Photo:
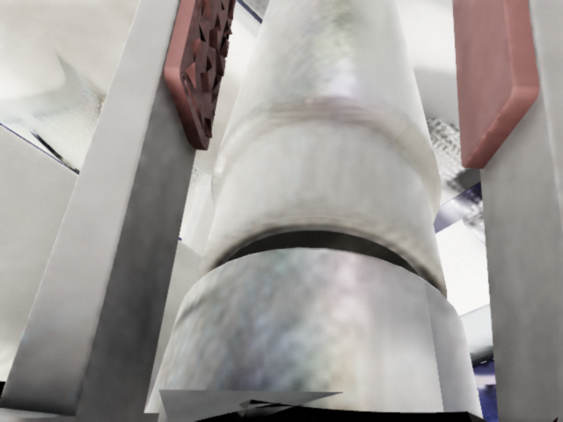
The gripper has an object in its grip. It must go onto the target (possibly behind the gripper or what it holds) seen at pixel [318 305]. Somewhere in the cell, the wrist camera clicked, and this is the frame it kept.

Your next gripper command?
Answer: Move the object 10.2 mm toward the viewer. Then guide it straight on.

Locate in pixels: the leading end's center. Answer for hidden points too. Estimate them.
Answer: (317, 342)

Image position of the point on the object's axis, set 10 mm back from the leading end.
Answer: (314, 383)

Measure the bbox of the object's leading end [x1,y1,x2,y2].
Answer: [180, 246, 464, 407]

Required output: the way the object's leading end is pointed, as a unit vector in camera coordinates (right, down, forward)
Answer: [0.11, -0.67, 0.73]

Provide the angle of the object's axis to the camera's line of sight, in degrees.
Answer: 58 degrees

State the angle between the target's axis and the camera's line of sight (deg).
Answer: 54 degrees

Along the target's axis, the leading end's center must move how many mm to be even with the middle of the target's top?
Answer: 2.6 mm

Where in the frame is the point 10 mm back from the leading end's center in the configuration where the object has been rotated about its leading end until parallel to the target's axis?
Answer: (315, 383)

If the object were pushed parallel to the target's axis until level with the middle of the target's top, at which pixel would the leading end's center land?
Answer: (317, 332)

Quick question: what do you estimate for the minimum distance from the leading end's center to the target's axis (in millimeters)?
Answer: 10.2 mm
